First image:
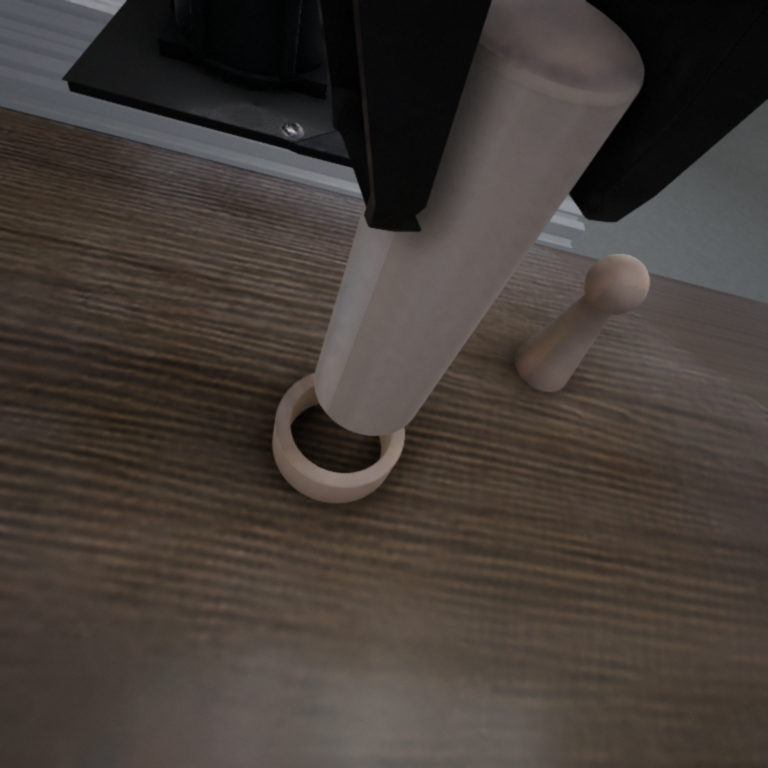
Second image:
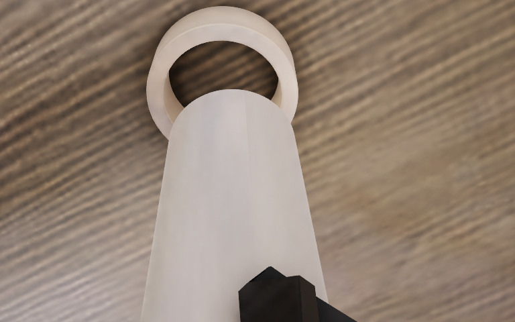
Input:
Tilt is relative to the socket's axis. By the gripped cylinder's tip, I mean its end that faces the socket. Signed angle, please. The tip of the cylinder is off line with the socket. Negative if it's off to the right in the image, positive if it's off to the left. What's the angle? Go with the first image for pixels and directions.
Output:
1.5°
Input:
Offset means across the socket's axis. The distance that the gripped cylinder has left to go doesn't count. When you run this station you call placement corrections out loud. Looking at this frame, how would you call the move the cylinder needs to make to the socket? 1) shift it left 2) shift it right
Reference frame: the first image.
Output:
1
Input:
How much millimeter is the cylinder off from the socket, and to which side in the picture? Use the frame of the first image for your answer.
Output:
2.9 mm to the right
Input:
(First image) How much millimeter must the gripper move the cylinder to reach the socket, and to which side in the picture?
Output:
2.9 mm to the left
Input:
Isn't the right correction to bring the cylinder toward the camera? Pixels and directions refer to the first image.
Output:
No
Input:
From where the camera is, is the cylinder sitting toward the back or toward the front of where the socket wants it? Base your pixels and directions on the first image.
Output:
front
